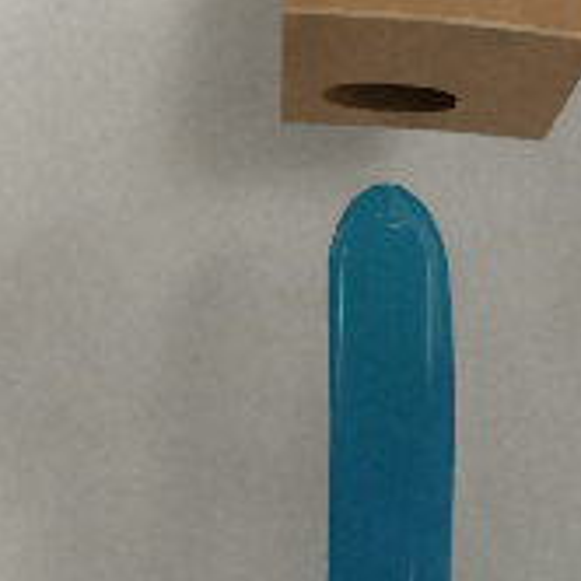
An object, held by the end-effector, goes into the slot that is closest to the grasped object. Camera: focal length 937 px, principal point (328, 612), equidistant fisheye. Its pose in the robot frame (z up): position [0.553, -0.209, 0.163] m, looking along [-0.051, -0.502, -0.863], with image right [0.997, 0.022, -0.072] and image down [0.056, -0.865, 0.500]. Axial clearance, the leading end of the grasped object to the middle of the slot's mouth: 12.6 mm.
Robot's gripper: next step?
Swing the object's back end 5 degrees closer to the camera, pivoting on its leading end. Shift the object 3.3 mm farther from the camera. Then push it straight in.
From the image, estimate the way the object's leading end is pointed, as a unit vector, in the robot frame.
[-0.05, 0.91, -0.41]
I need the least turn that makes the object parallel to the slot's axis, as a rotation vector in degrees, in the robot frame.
[-5, 0, 0]
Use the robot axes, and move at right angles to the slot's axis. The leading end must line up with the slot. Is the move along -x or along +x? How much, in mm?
0.4 mm +x
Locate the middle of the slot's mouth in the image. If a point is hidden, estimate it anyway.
(390, 97)
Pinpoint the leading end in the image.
(387, 187)
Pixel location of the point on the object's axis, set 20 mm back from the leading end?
(388, 383)
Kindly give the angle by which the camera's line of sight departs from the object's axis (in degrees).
69
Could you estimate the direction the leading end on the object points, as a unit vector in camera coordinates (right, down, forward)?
[0.00, -1.00, -0.10]
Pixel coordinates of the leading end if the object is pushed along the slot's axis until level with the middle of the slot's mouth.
(386, 82)
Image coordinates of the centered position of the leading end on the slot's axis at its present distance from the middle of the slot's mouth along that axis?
(391, 200)
